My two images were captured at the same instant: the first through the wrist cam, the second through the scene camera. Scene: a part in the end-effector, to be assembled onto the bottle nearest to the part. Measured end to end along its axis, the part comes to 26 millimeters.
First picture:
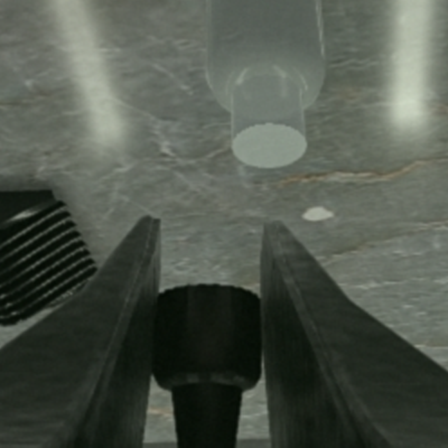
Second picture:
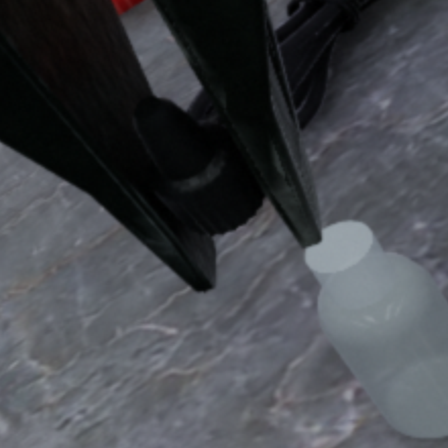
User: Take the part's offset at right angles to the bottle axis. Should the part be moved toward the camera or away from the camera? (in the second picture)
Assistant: away from the camera
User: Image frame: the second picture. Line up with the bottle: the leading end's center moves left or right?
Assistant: right
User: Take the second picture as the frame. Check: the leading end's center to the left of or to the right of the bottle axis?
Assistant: left
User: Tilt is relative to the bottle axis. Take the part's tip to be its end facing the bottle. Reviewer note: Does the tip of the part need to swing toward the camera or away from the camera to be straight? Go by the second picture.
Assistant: The tip needs to swing 11° toward the camera.
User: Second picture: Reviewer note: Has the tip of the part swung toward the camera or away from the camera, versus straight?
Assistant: The tip has swung 11° away from the camera.
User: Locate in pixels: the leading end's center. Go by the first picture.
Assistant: (207, 299)
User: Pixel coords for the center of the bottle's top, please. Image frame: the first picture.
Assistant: (269, 146)
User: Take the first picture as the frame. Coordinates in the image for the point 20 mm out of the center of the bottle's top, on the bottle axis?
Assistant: (273, 260)
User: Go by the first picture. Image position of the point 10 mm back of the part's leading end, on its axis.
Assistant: (207, 370)
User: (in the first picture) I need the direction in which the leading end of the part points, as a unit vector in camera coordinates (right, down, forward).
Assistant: [0.00, -0.86, 0.50]
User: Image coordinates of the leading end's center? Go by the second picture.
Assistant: (223, 196)
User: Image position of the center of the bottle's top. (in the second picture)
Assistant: (338, 246)
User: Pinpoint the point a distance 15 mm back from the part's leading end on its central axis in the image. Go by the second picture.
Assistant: (179, 146)
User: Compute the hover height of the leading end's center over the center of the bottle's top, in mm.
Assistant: 23.4
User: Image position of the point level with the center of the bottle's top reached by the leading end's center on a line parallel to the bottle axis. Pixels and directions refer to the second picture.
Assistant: (287, 287)
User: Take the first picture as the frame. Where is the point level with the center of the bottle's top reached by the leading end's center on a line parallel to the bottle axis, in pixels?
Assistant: (209, 165)
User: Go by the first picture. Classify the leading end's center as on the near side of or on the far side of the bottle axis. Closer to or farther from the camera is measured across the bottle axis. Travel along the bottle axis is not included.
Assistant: far side
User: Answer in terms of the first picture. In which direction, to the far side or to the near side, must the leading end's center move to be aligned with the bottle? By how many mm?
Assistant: 5.0 mm to the near side
